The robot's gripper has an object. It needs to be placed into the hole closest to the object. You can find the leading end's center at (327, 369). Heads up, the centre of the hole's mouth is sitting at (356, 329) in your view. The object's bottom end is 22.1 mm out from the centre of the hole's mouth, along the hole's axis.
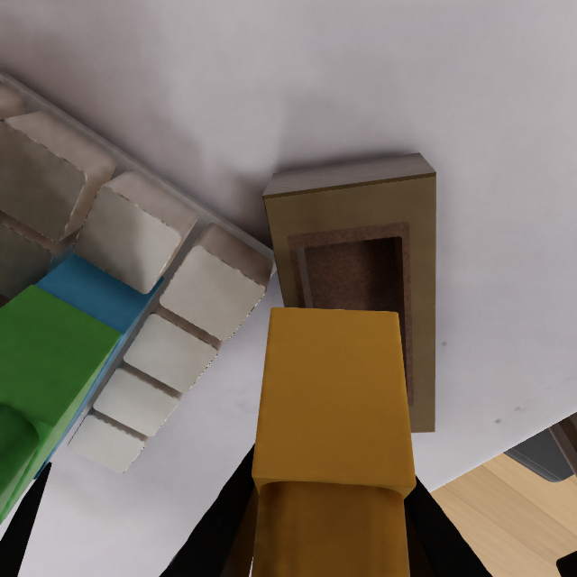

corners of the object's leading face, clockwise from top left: (270, 306), (398, 311), (366, 411), (281, 407)
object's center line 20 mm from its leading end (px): (327, 439)
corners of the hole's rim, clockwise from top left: (295, 247), (401, 235), (407, 397), (321, 402)
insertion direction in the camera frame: [0.09, -0.49, 0.87]
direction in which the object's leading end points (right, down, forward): [0.07, -0.79, 0.60]
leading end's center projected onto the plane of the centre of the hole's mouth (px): (328, 325)

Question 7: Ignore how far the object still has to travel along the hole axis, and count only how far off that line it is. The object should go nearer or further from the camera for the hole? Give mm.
Further, 1.7 mm.

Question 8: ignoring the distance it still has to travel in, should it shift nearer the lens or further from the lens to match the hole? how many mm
further from the lens, 1.7 mm

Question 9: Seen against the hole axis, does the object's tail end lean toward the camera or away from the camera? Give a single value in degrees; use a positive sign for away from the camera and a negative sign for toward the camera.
23

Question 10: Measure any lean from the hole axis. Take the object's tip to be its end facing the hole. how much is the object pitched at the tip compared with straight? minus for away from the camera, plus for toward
+23°

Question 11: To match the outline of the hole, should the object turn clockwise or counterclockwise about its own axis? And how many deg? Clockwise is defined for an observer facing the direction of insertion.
counterclockwise, 10°

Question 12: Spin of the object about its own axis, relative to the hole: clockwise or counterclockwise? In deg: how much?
clockwise, 10°

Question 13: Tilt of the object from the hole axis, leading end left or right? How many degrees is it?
right, 1°

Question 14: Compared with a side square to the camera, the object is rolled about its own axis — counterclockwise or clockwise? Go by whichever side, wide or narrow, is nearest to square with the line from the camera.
clockwise

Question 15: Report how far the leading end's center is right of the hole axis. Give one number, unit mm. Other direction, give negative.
-9.4

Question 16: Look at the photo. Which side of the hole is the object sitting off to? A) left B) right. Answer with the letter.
A
